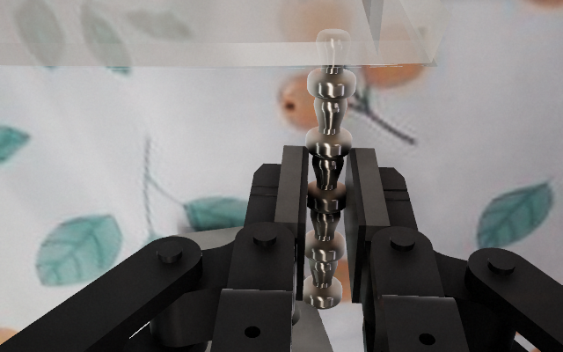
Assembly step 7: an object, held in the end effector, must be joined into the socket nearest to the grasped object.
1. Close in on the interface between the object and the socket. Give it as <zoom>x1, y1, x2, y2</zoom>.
<zoom>200, 122, 430, 352</zoom>
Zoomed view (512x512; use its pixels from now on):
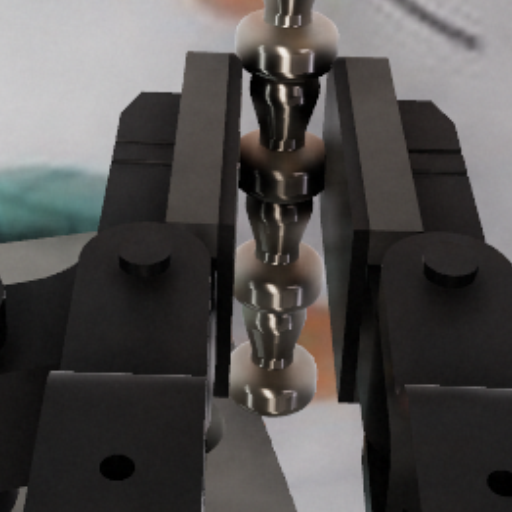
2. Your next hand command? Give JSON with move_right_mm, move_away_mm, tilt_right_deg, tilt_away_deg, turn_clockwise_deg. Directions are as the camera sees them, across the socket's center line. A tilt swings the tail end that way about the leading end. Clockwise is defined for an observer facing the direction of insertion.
{"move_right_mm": -13.3, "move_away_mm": 2.1, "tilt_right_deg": -2, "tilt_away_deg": -3, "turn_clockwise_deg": 0}
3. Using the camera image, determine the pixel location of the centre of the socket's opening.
[171, 425]
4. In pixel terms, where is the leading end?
[270, 394]
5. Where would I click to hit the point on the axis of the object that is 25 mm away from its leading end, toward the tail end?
[277, 230]
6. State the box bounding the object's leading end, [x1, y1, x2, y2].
[225, 367, 315, 422]
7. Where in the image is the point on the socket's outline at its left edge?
[118, 425]
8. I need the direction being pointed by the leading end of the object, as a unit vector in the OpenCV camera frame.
[-0.01, 0.90, 0.44]
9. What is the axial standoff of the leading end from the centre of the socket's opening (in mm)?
7.1 mm
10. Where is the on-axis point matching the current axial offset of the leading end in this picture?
[170, 384]
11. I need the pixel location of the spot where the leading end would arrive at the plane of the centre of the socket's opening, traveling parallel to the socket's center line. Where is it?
[269, 435]
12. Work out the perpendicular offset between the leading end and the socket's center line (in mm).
13.4 mm
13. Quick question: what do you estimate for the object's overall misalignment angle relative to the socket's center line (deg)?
3°
